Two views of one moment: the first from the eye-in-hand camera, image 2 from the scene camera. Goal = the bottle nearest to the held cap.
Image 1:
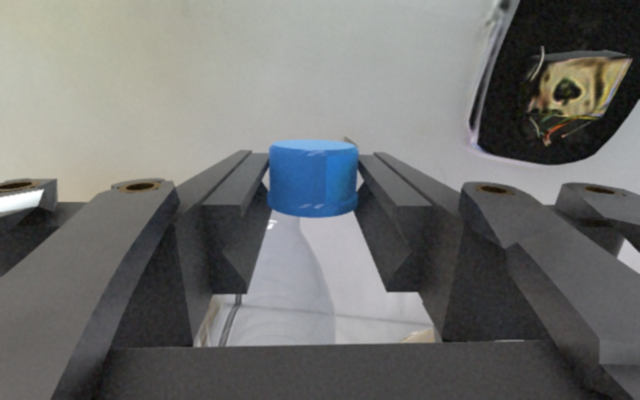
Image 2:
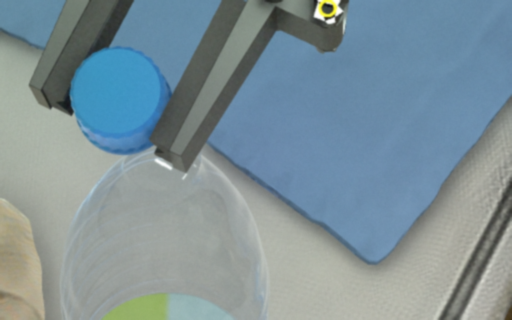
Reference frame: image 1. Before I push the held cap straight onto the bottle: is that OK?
Not yet. Swing the held cap's top 17° towards the camera, pivoting on its lower end. Move the held cap 17.0 mm left and 7.1 mm away from the camera. Then slide it straight on.
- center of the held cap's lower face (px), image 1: [312, 201]
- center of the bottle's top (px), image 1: [267, 207]
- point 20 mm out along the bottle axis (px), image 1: [266, 162]
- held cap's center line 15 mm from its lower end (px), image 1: [313, 161]
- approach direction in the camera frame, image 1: [-0.08, 0.82, 0.57]
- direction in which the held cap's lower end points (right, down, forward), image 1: [-0.03, 0.95, 0.31]
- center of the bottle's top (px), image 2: [162, 156]
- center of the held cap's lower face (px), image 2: [124, 107]
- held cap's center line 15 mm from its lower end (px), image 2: [119, 95]
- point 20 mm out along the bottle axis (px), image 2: [161, 125]
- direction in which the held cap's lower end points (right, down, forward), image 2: [0.05, 0.23, 0.97]
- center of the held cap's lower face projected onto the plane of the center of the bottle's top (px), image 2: [125, 120]
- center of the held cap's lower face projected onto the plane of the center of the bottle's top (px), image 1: [311, 219]
